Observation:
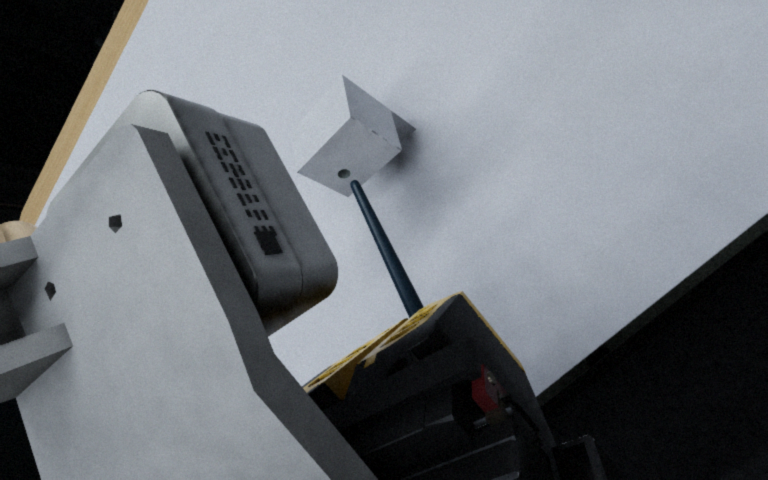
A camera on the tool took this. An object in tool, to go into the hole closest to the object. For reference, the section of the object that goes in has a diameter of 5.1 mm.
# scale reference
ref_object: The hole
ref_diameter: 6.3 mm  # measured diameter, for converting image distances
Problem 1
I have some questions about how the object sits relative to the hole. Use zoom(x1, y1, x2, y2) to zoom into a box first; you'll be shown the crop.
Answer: zoom(300, 140, 400, 240)
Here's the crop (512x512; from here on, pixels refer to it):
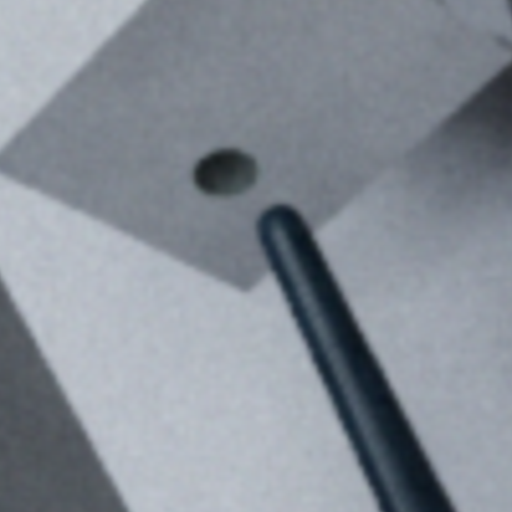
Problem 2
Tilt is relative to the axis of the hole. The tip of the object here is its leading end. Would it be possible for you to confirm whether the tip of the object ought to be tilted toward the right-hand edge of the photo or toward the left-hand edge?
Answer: It ought to be tilted toward the right-hand edge.
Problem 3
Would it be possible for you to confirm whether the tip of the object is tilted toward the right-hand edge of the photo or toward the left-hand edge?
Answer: It is tilted toward the left-hand edge.
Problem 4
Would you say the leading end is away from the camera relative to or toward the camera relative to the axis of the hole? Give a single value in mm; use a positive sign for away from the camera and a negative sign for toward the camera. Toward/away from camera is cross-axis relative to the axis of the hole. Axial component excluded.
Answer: -3.6
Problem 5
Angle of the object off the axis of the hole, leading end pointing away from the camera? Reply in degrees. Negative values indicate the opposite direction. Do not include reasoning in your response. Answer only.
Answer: -12
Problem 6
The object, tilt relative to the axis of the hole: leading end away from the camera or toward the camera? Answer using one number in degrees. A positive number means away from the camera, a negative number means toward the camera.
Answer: -12
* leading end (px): [272, 211]
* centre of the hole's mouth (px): [226, 173]
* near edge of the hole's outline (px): [221, 149]
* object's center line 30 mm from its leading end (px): [405, 485]
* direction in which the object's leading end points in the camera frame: [-0.41, -0.84, 0.36]
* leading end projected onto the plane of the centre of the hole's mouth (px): [259, 139]
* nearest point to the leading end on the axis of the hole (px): [237, 244]
